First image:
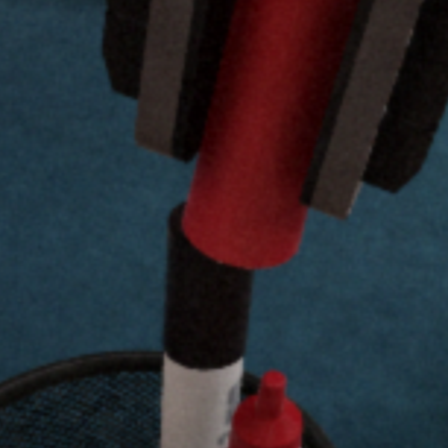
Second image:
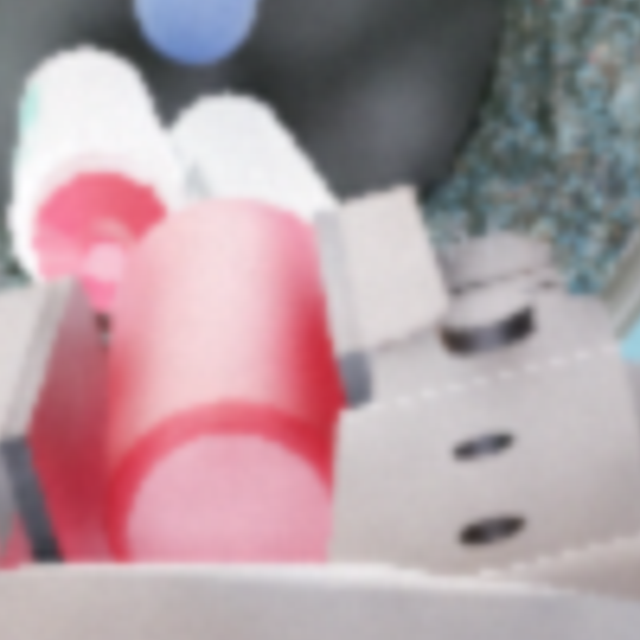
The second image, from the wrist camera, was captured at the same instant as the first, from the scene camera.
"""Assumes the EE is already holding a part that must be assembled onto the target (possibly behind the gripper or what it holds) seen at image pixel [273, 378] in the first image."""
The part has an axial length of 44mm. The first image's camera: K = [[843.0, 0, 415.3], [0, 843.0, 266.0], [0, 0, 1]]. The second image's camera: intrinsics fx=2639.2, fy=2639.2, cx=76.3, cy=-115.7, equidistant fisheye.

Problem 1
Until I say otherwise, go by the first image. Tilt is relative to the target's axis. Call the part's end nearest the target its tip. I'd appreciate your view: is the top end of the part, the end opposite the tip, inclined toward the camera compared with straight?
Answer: No
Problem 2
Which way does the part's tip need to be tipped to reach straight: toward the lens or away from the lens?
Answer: Away from the lens, by 2.6°.
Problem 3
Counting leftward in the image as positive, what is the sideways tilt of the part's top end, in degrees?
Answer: -8.6°
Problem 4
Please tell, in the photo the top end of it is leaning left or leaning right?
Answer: right
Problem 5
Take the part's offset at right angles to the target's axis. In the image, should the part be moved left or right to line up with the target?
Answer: Right
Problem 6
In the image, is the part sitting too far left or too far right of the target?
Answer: Left
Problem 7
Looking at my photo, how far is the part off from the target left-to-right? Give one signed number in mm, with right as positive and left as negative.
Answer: -6.6 mm
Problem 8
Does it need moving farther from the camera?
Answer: No.
